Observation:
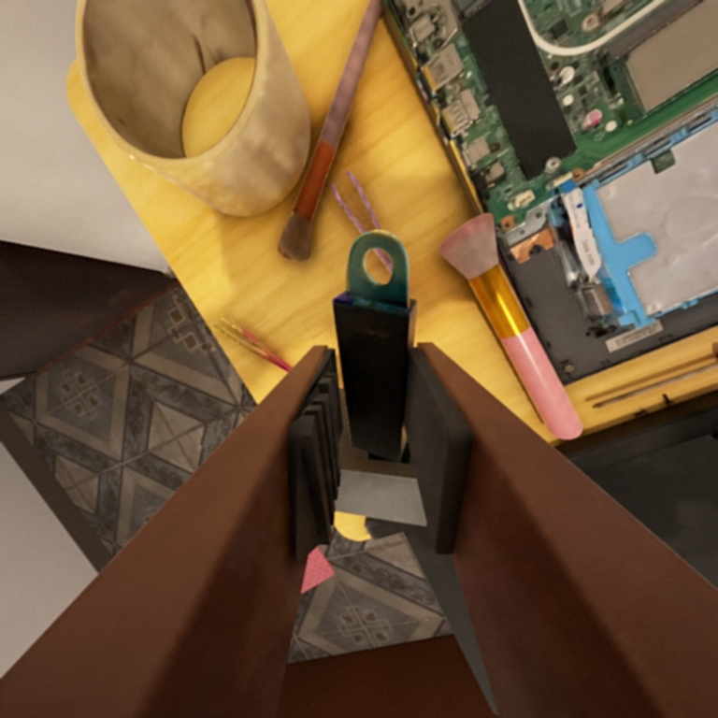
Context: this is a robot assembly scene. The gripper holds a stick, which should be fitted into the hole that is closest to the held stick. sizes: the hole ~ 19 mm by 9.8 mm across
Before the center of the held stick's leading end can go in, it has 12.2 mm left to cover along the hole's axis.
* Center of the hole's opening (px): (388, 450)
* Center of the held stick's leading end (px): (378, 444)
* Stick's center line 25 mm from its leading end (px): (378, 392)
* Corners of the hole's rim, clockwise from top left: (366, 438), (411, 442), (412, 464), (363, 458)
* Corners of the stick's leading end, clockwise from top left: (360, 428), (405, 441), (399, 464), (350, 447)
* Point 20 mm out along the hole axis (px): (388, 416)
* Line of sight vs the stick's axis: 36.0 degrees
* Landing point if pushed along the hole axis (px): (378, 464)
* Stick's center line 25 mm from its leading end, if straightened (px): (377, 392)
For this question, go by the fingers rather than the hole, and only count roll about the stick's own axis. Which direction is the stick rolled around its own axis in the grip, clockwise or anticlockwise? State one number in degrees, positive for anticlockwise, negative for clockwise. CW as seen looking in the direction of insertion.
-21.1
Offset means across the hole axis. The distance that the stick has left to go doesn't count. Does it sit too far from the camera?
No.
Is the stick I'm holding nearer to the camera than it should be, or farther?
It's nearer than it should be.
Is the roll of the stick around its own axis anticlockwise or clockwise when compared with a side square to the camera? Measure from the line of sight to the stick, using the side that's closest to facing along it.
Clockwise
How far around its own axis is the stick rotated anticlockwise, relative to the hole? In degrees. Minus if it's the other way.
-13.0
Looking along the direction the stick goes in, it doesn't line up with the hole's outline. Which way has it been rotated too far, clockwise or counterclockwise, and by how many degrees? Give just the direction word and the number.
clockwise 13.0
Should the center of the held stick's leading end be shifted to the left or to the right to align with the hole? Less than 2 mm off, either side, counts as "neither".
Right
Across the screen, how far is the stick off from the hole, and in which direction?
3.8 mm to the left
